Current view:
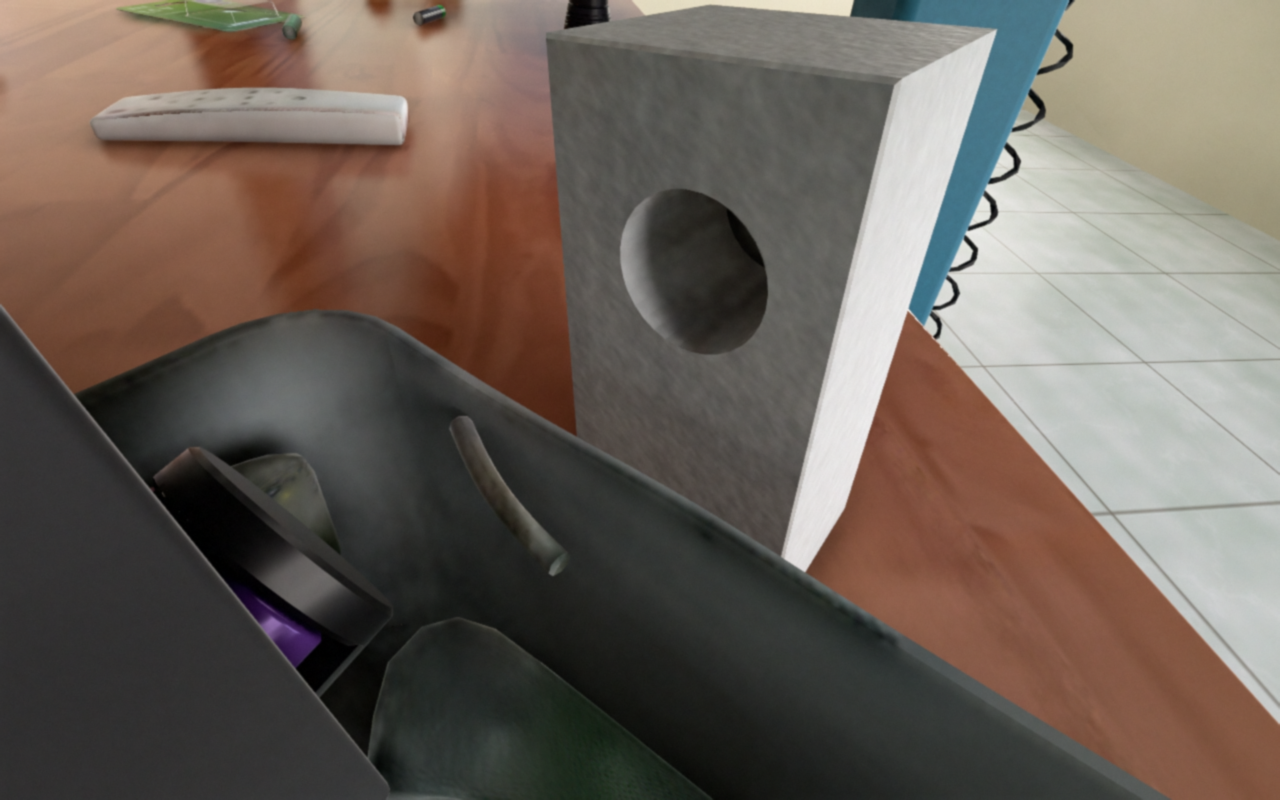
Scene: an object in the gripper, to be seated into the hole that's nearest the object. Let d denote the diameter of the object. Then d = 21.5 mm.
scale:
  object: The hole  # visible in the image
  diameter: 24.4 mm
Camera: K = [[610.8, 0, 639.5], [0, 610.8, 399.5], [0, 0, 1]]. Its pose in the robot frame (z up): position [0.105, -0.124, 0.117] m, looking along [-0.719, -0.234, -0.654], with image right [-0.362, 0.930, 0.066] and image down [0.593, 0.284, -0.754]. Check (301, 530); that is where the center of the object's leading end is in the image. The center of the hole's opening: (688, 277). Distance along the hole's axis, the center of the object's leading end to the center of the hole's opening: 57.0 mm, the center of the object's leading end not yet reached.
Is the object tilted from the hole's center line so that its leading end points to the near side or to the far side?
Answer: near side
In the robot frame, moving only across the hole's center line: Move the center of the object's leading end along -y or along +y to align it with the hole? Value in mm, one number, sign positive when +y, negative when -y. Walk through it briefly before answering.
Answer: Move toward the bottom of the picture ≈ 1.0 mm, along [0.19, 0.72, -0.66]
Move to the far side ≈ -3.3 mm, along [-0.17, -0.64, -0.75]
y: 1.0 × 0.72 + -3.3 × -0.64 = 2.8 mm
Answer: 2.8
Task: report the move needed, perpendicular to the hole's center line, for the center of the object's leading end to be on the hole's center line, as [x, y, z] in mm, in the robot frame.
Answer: [0.7, 2.8, 1.8]
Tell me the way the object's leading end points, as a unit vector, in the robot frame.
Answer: [-0.92, 0.26, 0.29]
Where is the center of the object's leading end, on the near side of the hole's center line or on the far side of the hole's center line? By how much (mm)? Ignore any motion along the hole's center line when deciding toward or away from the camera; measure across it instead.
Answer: far side, 3.3 mm
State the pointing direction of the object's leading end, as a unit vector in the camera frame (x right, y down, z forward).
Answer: [0.59, -0.69, 0.41]
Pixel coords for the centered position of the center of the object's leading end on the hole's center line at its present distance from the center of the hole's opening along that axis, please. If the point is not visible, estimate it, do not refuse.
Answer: (315, 534)
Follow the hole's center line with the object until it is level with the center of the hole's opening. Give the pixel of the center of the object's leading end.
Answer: (670, 281)
